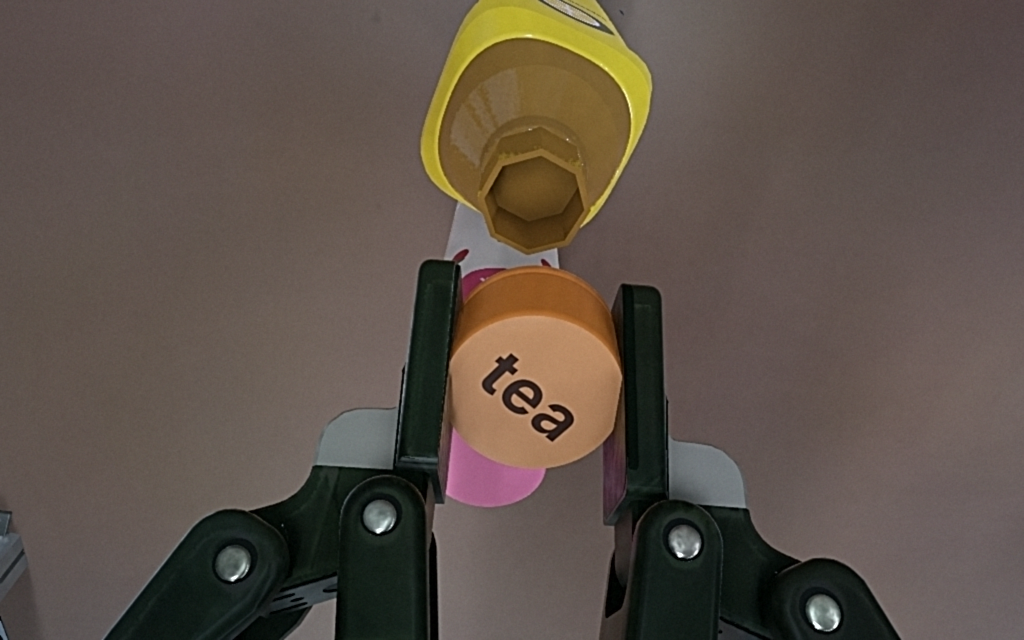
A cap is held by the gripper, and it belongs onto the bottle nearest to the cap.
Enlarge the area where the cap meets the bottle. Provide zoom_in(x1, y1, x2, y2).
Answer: zoom_in(260, 20, 730, 490)
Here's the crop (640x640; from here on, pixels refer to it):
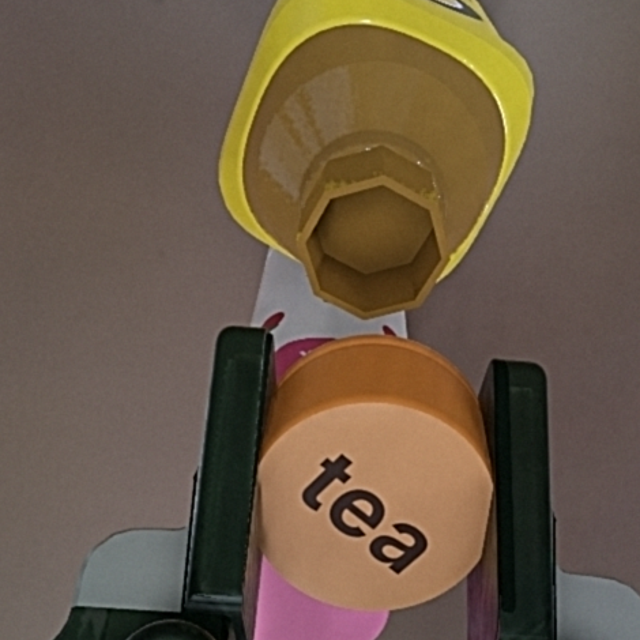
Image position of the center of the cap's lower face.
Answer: [372, 432]
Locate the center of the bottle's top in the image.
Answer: [373, 251]
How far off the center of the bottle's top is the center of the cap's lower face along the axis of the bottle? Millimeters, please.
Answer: 35 mm
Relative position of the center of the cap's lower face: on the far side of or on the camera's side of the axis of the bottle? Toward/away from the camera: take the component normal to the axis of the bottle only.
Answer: far side
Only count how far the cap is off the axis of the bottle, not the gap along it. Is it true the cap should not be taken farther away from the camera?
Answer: Yes
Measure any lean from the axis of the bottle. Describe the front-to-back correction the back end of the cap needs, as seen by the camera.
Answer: Leaning away from the camera
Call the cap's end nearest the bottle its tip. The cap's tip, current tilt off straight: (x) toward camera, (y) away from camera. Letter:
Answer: y
